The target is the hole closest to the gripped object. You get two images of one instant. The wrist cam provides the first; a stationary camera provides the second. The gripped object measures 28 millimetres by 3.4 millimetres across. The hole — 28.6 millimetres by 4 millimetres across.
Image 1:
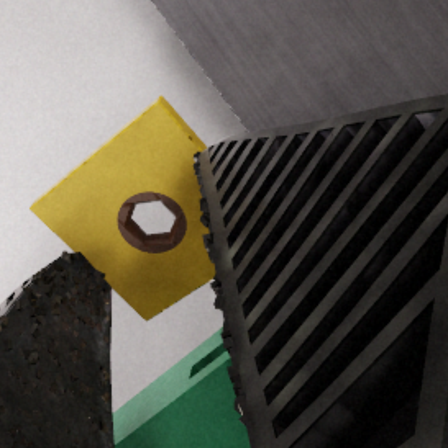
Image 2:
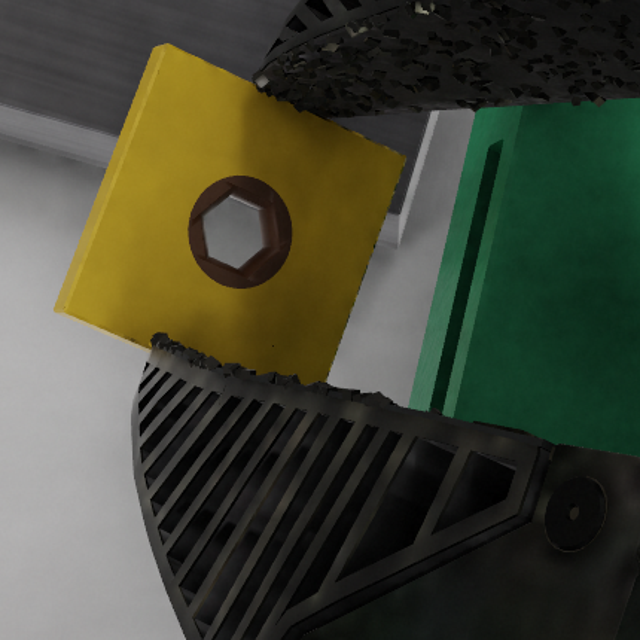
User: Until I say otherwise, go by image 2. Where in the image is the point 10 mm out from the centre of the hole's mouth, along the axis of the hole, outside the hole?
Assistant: (370, 248)
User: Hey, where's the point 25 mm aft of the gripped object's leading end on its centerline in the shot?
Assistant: (135, 188)
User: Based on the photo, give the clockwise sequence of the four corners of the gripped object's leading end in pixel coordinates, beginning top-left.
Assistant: (393, 158), (409, 156), (313, 419), (299, 417)
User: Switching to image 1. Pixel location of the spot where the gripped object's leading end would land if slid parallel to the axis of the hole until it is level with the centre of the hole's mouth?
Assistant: (245, 313)
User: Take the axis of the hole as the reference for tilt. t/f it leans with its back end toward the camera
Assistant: true
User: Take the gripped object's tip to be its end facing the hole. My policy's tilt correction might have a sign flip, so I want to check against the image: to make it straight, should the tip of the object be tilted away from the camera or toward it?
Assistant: The tip should be tilted toward the camera.
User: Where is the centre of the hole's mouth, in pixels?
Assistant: (255, 322)
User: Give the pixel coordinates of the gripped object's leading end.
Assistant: (209, 276)
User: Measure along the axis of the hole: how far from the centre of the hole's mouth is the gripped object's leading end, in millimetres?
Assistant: 8.8 mm
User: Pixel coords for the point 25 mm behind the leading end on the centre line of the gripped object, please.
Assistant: (105, 168)
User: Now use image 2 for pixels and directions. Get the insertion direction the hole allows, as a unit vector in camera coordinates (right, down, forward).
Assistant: [0.95, 0.29, 0.14]
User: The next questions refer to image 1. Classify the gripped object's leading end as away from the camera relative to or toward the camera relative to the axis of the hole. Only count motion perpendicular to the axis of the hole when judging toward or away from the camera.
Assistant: Away
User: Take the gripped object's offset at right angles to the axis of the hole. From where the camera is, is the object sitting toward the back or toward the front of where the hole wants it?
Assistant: back
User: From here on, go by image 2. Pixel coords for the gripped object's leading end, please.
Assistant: (354, 286)
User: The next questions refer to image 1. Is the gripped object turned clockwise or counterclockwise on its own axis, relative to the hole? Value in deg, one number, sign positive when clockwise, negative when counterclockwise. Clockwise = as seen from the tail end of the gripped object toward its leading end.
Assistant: 6
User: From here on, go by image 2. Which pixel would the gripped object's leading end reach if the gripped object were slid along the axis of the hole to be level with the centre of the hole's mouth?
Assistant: (436, 312)
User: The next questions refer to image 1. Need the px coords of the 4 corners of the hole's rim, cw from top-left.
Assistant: (191, 366), (326, 262), (328, 272), (188, 379)
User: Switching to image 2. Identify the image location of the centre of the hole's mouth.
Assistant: (465, 278)
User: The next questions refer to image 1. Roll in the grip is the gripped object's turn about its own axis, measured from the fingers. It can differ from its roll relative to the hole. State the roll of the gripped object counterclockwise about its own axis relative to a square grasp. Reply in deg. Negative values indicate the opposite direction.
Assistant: -1
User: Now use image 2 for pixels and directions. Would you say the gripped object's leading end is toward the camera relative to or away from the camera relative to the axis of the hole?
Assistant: Away
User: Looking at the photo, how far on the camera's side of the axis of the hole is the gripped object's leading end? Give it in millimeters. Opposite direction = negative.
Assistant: -5.5
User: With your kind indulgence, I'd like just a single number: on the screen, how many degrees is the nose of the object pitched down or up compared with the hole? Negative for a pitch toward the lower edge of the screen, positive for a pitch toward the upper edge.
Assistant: -6°
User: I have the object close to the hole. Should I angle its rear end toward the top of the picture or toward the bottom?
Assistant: Bottom
